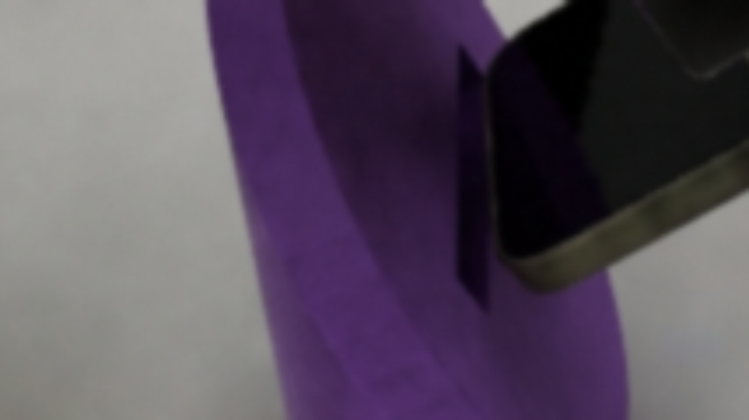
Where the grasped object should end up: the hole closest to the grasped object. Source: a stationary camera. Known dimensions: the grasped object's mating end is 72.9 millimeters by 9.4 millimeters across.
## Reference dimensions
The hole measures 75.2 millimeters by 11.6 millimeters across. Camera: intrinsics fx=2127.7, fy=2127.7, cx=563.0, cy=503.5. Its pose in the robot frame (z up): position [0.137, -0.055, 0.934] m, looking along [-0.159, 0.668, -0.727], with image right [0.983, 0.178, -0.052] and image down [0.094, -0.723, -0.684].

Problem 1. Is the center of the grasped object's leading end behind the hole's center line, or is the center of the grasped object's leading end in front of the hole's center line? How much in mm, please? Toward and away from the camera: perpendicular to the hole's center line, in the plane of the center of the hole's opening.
In front, 4 mm

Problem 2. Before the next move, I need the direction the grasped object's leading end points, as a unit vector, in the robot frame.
[-0.84, -0.21, -0.51]

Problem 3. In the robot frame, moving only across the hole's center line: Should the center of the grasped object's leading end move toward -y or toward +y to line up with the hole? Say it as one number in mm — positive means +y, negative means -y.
5

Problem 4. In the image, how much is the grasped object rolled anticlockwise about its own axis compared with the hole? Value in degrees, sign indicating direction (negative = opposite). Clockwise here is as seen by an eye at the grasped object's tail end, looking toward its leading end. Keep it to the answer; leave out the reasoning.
1

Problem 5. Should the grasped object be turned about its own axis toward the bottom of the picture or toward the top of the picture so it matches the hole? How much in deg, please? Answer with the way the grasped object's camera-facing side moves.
Up, 1°

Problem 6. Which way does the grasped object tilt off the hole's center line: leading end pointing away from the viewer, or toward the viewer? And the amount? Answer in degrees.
Away, 1°

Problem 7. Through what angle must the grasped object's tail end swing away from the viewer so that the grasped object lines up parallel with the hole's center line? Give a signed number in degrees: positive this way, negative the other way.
1

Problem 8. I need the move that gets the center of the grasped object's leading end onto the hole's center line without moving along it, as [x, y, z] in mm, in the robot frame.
[-1.2, 5.1, 0.3]

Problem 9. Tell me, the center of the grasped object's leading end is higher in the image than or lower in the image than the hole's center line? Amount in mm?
Lower, 3 mm

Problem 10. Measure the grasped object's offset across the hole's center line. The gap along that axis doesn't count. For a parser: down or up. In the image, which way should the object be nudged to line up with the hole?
up

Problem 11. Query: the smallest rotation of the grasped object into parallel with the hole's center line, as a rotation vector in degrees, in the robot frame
[0, 4, -2]

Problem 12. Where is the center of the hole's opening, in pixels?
(473, 172)

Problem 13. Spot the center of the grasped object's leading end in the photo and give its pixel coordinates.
(498, 178)

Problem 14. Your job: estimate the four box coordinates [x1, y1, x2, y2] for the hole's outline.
[456, 40, 488, 318]

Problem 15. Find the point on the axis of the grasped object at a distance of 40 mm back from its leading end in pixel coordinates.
(672, 78)

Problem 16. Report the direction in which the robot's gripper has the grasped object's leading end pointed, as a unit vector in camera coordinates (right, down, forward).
[-0.83, 0.42, 0.36]

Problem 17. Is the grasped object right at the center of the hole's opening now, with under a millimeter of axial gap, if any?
No

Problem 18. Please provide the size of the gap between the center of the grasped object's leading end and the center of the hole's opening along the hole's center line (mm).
6 mm

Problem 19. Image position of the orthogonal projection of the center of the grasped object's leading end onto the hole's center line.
(497, 160)

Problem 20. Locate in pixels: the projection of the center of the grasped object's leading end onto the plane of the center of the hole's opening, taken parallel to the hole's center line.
(473, 190)

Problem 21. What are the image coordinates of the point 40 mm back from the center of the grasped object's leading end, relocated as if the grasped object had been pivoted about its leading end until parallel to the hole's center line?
(680, 92)
